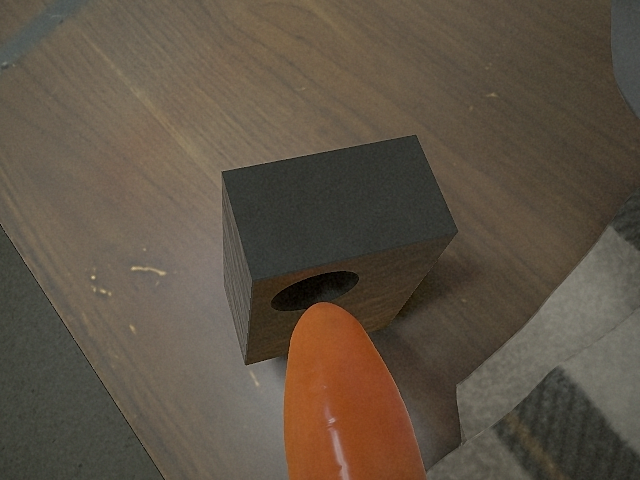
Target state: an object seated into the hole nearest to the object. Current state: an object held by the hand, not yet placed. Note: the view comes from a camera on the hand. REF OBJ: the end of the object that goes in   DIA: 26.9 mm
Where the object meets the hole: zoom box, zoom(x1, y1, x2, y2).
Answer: zoom(160, 160, 450, 450)
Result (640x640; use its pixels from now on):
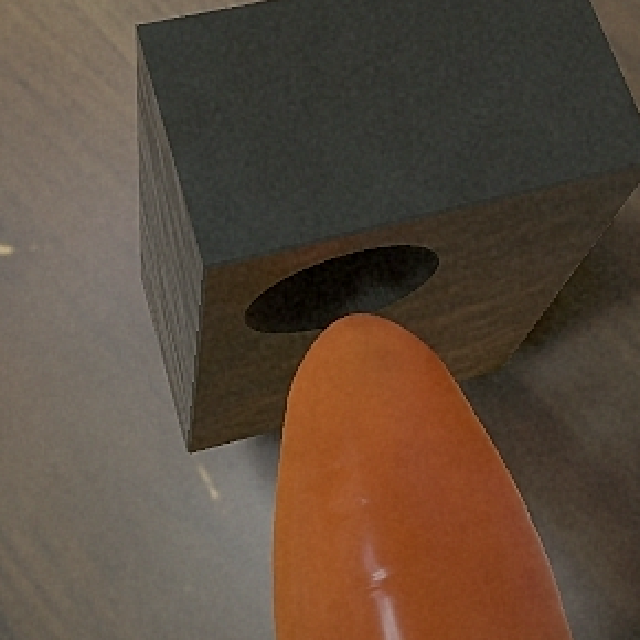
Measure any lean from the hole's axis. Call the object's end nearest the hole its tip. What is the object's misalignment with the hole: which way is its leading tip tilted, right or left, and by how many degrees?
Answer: Right, 5 degrees
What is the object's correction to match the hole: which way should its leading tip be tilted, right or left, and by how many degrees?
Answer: Left, 5 degrees
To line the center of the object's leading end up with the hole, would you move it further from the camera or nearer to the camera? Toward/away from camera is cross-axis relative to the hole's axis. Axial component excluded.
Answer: further
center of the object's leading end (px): (351, 316)
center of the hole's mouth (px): (342, 291)
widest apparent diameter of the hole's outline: 204 px
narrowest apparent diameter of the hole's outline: 64 px
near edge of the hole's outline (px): (331, 258)
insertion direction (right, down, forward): [-0.30, -0.88, 0.38]
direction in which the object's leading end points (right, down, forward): [-0.20, -0.90, 0.39]
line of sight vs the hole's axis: 72 degrees
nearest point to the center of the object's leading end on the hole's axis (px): (353, 326)
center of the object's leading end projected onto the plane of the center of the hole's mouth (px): (340, 281)
